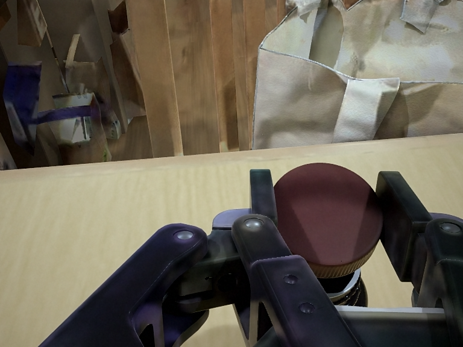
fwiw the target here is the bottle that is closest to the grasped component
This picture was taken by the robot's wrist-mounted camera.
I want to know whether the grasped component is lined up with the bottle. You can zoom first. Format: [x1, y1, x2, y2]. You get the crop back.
[210, 127, 430, 347]
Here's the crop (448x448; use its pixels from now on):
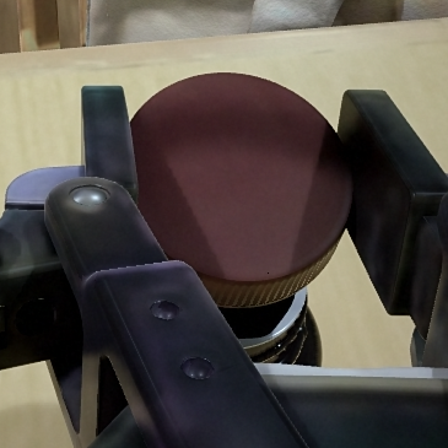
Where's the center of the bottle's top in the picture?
(217, 272)
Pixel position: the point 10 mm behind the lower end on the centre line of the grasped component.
(234, 171)
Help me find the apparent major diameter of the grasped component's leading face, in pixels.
236
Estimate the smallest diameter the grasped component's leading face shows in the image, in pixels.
205
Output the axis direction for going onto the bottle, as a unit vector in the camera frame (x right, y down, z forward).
[0.05, 0.75, 0.66]
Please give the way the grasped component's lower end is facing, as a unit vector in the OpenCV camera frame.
[0.00, 0.52, 0.85]
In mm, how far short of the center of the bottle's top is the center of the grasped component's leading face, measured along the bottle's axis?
25.6 mm
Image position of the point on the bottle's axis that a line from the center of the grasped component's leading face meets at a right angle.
(227, 185)
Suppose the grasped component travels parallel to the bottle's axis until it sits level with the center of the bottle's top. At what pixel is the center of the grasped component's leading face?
(215, 283)
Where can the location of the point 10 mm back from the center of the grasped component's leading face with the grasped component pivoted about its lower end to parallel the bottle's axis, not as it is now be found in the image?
(229, 157)
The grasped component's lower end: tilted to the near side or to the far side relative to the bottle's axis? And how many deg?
16.3° to the far side
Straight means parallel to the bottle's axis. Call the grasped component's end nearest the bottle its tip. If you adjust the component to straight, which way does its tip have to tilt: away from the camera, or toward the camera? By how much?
Toward the camera, 16.3 degrees
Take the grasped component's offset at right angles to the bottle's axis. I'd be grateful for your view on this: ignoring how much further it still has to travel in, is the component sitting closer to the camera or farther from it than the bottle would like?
closer
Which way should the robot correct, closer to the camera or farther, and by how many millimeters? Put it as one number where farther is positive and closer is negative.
+2.9 mm
